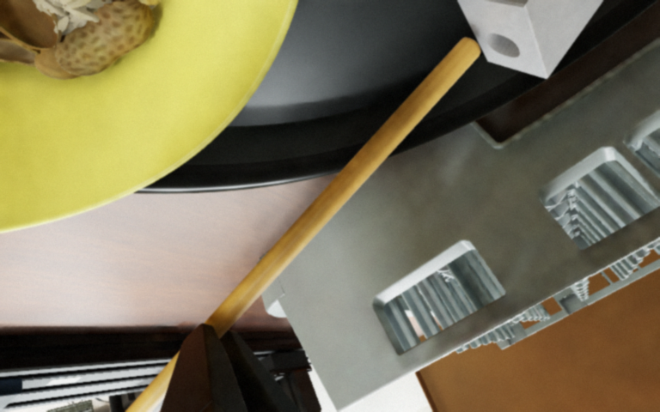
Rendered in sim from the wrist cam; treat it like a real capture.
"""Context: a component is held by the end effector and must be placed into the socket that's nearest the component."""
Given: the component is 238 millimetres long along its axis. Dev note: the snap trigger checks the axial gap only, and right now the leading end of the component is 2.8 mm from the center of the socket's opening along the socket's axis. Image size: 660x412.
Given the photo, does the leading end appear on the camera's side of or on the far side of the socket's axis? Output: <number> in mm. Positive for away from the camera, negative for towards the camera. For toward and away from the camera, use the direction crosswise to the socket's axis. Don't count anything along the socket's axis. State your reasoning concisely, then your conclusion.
Leading end at (473, 44), socket at (502, 45)
Gap along the axis ≈ 2.8 mm
Pushed straight in, it lands at (479, 35)
Its miss has a component of 3.8 px away from the camera
Scale that way ≈ 1.55 px/mm
Offset = 3.8 / 1.55 = 2.5 mm
Answer: 2.5
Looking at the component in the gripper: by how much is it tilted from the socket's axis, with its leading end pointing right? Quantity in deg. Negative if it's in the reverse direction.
9
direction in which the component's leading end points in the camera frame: [0.67, -0.73, -0.12]
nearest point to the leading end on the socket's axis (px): (496, 54)
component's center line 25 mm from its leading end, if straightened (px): (424, 116)
